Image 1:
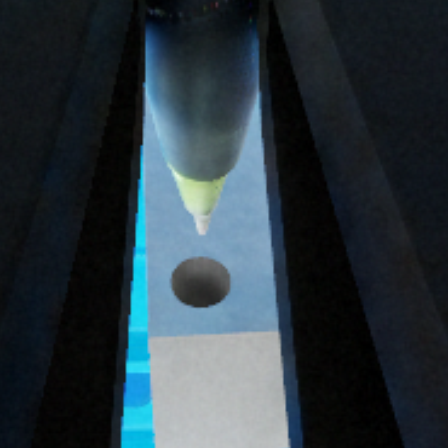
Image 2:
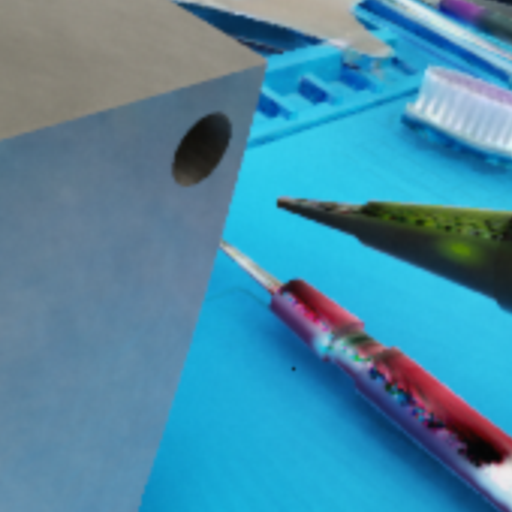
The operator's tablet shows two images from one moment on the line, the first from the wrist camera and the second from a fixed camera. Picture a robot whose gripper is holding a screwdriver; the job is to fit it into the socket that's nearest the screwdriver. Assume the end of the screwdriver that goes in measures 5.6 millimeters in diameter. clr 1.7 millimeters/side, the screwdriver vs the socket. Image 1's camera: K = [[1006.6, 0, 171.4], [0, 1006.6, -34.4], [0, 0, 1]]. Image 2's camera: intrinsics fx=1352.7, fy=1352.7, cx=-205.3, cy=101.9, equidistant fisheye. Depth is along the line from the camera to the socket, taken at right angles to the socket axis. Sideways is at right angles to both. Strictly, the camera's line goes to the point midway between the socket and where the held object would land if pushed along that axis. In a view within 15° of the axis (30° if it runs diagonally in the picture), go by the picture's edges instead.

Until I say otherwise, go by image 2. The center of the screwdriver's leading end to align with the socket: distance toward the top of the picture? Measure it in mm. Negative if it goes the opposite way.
-0.2

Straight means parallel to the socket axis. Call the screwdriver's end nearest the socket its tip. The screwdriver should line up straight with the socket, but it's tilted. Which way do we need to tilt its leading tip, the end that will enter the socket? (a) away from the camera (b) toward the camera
b

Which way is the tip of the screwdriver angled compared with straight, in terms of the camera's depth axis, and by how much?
Away from the camera, 11°

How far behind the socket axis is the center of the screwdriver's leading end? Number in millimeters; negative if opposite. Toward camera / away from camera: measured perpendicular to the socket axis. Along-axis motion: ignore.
-0.5

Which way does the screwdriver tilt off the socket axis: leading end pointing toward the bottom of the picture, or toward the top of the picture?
down

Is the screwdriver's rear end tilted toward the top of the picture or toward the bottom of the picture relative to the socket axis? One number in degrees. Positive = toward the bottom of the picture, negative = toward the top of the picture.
-17
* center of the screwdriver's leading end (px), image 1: (202, 230)
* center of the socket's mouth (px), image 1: (200, 281)
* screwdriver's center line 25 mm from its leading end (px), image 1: (201, 153)
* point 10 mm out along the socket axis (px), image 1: (200, 235)
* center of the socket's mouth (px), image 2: (202, 149)
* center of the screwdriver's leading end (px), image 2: (279, 202)
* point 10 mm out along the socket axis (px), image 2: (269, 197)
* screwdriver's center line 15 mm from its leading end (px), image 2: (401, 232)
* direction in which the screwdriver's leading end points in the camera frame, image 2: [-0.52, -0.14, 0.85]
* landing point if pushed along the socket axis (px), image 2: (201, 147)
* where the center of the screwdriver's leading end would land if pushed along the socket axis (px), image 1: (202, 284)
